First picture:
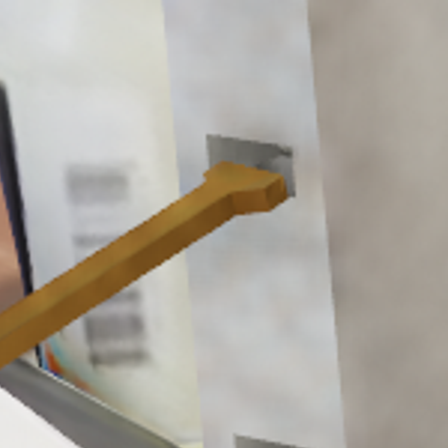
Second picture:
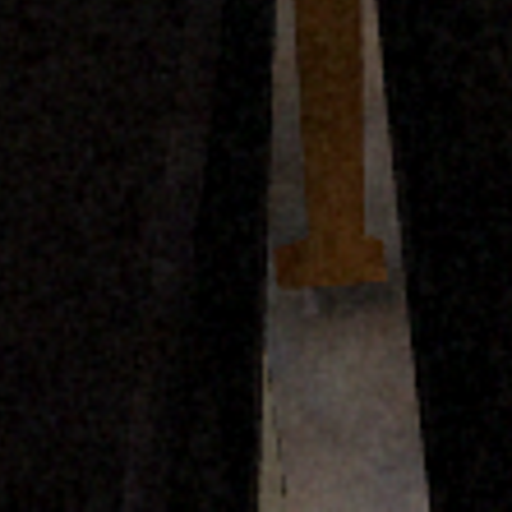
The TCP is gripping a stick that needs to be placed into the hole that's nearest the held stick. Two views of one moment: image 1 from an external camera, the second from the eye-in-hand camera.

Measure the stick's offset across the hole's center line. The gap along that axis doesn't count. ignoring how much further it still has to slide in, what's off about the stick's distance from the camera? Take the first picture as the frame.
it's too close
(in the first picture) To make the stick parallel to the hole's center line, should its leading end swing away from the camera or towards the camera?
Away
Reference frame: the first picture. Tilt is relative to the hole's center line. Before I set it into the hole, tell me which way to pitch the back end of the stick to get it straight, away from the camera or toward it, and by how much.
Toward the camera by 10.2°
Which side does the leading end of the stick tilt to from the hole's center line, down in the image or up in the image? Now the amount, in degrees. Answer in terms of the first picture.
Up, 9.5°
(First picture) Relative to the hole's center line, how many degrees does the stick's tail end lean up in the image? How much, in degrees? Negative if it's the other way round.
-9.5
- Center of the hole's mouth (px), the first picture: (250, 165)
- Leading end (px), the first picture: (255, 179)
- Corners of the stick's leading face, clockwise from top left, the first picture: (222, 159), (283, 174), (289, 198), (228, 183)
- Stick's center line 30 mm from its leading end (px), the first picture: (62, 304)
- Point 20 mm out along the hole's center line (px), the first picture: (129, 212)
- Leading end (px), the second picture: (331, 271)
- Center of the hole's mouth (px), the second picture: (372, 275)
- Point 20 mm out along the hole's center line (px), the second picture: (355, 234)
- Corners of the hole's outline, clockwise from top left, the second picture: (298, 256), (438, 237), (448, 294), (306, 313)
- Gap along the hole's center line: 3 mm
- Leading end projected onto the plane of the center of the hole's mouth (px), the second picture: (334, 277)
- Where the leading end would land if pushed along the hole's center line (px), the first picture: (274, 171)
